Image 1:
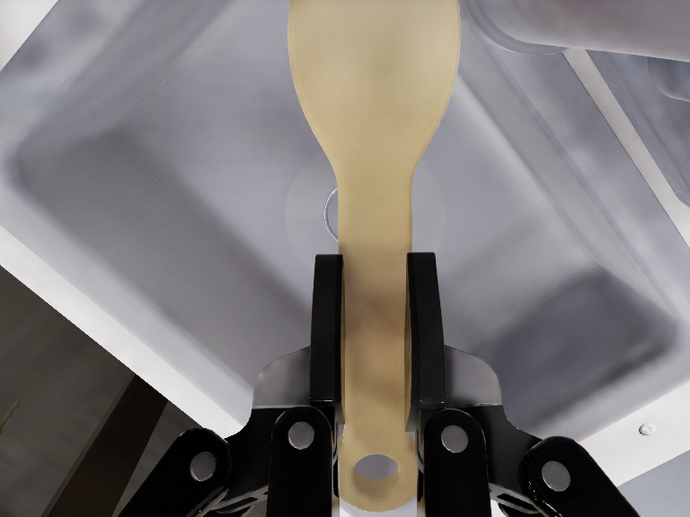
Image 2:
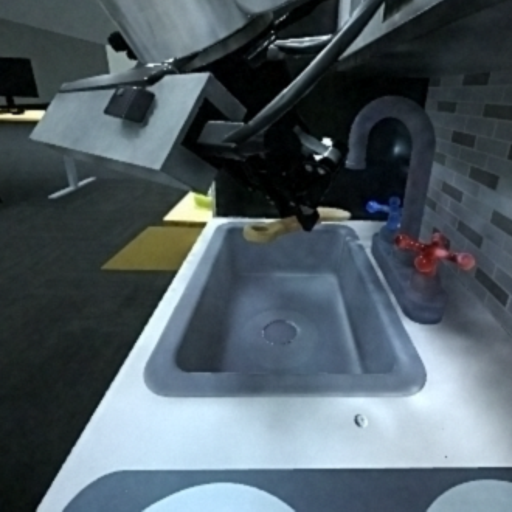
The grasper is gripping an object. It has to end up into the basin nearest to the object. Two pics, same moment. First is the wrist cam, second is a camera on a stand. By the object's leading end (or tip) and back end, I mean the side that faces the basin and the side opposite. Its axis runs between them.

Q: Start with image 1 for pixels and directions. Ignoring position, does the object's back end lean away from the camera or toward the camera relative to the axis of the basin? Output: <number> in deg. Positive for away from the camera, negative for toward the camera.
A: -8

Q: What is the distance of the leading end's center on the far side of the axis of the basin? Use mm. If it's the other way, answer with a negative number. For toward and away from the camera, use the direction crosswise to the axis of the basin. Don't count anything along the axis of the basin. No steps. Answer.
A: -25.7

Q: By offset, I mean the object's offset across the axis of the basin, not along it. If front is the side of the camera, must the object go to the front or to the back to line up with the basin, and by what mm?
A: To the back, 25.7 mm.
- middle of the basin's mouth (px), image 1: (366, 262)
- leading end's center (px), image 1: (372, 248)
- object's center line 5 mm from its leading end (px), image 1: (373, 254)
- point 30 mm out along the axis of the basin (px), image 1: (368, 302)
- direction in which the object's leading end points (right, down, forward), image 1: [0.03, -0.28, 0.96]
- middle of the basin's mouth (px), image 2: (286, 274)
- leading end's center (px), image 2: (304, 223)
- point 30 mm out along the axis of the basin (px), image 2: (287, 247)
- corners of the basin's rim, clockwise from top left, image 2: (227, 225), (344, 228), (407, 374), (164, 373)
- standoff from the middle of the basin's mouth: 46.8 mm
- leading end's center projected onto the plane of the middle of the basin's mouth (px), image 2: (302, 264)
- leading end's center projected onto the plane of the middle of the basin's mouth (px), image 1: (368, 195)
